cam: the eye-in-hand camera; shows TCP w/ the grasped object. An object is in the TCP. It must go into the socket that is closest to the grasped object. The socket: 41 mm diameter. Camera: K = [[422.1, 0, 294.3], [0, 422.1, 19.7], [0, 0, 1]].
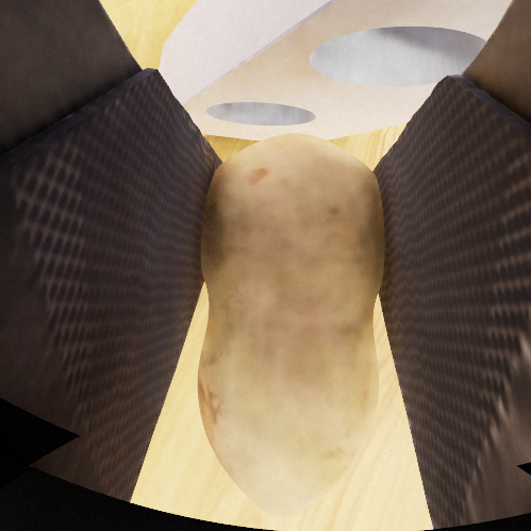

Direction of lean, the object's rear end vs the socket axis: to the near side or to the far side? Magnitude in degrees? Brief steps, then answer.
If it were straight, the object would be seen about 81° from end-on
It's seen about 80° from end-on
Its rear end leans 81 - 80 = 1° to the near side, so its leading end points to the far side
So: near side, 1°
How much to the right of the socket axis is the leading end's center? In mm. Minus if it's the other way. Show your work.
Leading end at [297, 134], socket at [397, 62]
Gap along the axis ≈ 16.9 mm
Pushed straight in, it lands at [300, 61]
Its miss has a component of 97.2 px left
Scale that way ≈ 4.31 px/mm
Offset = 97.2 / 4.31 = 22.6 mm
So: -22.6
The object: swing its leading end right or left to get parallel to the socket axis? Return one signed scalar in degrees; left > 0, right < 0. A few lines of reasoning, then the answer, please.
Leading end at [297, 134]
50 mm back along its center line: [285, 433]
If it were straight, that would be at [287, 432]
The difference has a component of 1.4 px left
At about 5.84 px/mm, that's 1.4 / 5.84 = 0.2 mm
Its rear end leans asin(0.2 / 50) = 0° that way
So: 0
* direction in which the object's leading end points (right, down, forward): [0.04, -0.91, 0.42]
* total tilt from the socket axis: 1°
